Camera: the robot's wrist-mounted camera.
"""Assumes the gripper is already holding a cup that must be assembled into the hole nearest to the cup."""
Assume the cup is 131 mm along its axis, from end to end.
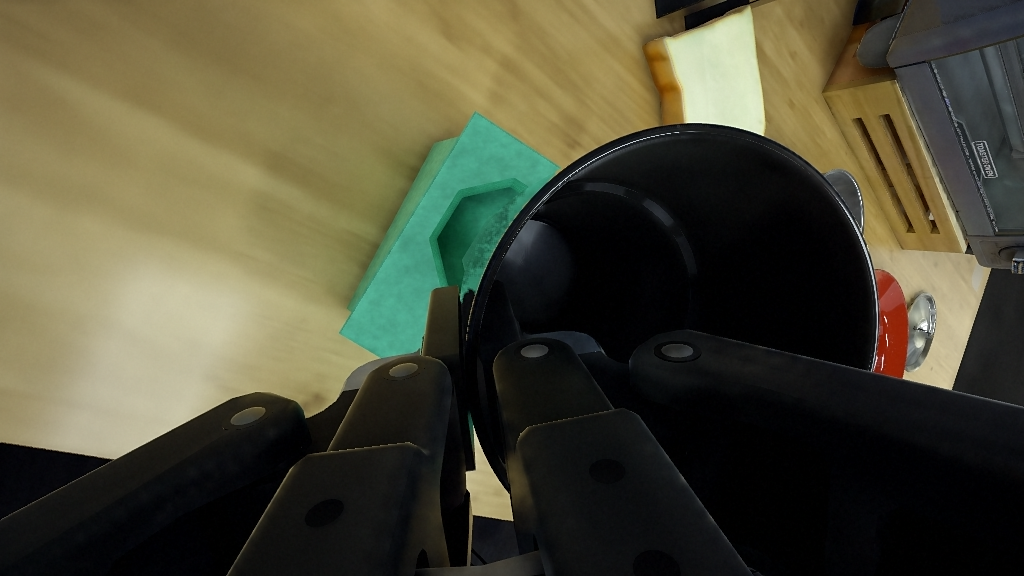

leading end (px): [524, 269]
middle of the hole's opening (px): [501, 251]
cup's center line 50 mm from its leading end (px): [557, 286]
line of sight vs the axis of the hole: 2°
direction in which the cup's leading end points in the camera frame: [-0.19, -0.15, 0.97]
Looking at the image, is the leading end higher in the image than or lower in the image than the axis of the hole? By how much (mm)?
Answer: lower, 8 mm
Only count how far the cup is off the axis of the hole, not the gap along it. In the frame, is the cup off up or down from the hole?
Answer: down
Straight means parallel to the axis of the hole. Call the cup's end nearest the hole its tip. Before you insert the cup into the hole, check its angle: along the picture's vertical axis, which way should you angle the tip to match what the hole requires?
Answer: Down
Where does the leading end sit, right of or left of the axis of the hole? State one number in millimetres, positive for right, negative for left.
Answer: 10
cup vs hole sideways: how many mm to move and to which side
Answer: 10 mm, left
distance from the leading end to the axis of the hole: 12 mm
